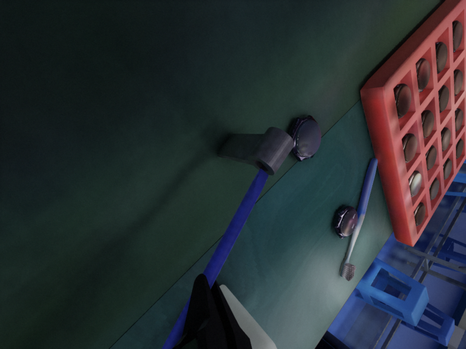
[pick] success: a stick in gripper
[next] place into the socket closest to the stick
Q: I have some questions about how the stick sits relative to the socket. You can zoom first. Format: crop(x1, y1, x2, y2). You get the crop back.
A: crop(210, 100, 310, 200)
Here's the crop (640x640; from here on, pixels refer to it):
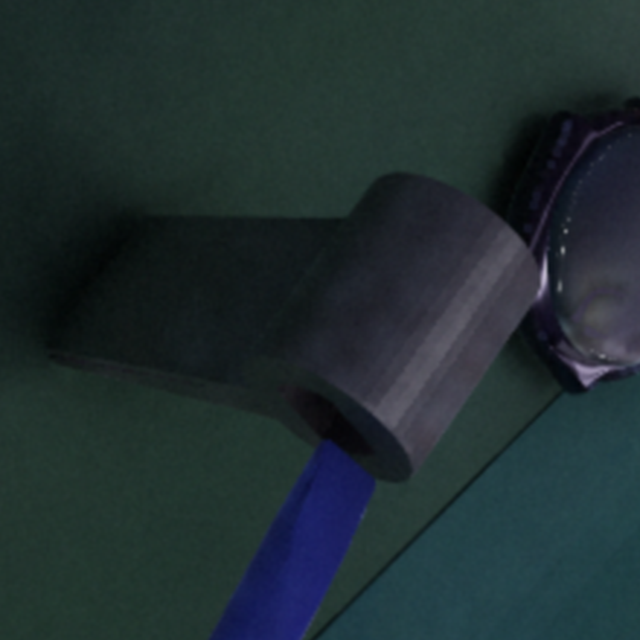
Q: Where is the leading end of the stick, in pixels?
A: x=350, y=459
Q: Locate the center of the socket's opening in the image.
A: x=325, y=420
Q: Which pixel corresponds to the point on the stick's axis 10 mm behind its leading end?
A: x=309, y=538
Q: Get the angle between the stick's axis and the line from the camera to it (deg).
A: 67.3
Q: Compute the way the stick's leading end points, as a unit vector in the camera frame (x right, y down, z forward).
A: [0.48, -0.82, 0.31]
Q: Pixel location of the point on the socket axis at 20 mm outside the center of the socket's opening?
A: x=221, y=567
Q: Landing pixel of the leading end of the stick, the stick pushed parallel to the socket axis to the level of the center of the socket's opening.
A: x=365, y=438
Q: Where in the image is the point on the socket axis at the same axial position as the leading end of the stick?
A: x=310, y=441
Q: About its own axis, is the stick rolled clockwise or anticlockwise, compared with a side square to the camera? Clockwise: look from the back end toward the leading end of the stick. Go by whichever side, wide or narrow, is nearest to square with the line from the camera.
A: clockwise
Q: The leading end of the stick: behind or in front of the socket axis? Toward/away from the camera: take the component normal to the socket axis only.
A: in front
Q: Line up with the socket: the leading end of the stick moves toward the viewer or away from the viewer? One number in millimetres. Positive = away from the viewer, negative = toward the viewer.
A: 3
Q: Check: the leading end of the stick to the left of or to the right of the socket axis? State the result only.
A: right
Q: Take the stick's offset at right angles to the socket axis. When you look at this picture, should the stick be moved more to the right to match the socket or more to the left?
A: left
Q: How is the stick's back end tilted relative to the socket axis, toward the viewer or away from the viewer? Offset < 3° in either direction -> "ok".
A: toward
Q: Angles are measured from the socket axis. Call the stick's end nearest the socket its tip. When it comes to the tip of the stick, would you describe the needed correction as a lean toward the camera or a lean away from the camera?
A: Toward
